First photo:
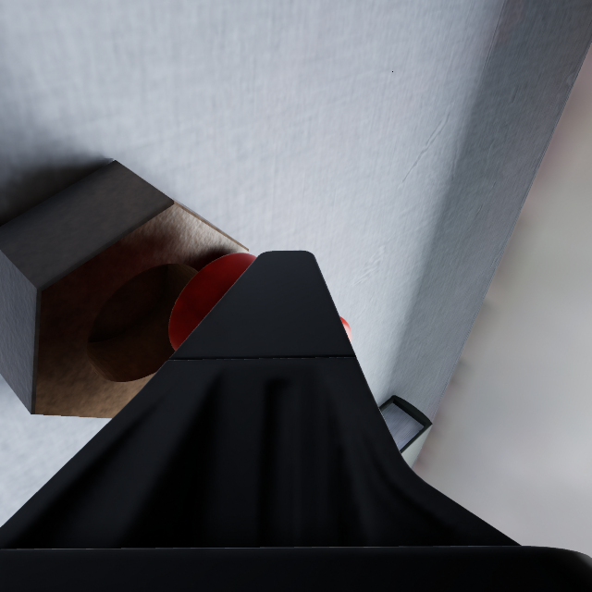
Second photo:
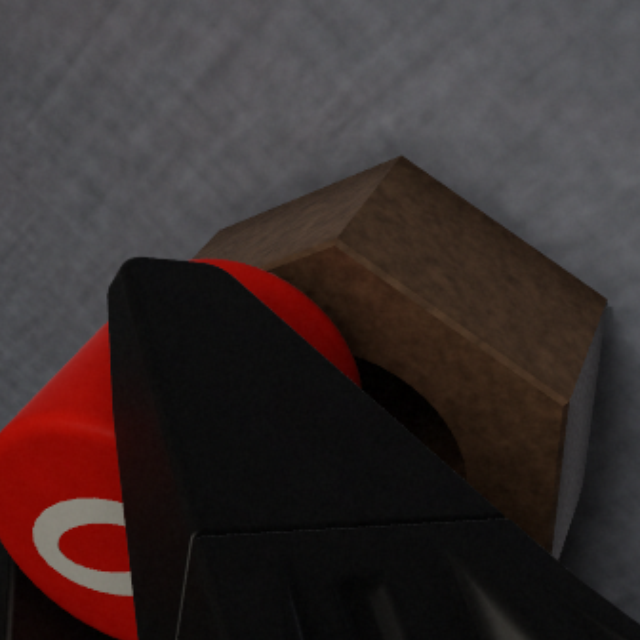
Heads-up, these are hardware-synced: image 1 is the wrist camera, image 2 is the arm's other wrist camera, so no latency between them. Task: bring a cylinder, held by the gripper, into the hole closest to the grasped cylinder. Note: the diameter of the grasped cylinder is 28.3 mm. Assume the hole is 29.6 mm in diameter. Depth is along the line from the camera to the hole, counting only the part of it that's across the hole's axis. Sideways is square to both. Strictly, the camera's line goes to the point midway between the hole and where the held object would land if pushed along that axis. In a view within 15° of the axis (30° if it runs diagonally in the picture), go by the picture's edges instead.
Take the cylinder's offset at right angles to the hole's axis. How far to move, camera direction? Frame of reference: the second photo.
6 mm away from the camera.
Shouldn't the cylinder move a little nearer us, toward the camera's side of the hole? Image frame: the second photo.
No
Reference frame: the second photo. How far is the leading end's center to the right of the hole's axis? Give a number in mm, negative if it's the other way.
-15
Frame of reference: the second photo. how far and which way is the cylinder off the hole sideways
15 mm left
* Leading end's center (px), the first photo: [217, 304]
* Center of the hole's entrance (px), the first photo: [152, 324]
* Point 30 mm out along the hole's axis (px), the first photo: [246, 411]
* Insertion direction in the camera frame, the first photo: [-0.71, -0.51, 0.49]
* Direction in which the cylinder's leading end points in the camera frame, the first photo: [-0.71, -0.51, 0.49]
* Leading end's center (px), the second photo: [245, 365]
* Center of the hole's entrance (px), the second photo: [341, 456]
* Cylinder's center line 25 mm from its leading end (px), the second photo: [131, 516]
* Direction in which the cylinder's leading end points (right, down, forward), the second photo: [0.39, -0.54, 0.75]
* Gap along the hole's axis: 2 mm
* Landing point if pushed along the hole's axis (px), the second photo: [254, 353]
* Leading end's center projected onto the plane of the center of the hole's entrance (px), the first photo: [211, 299]
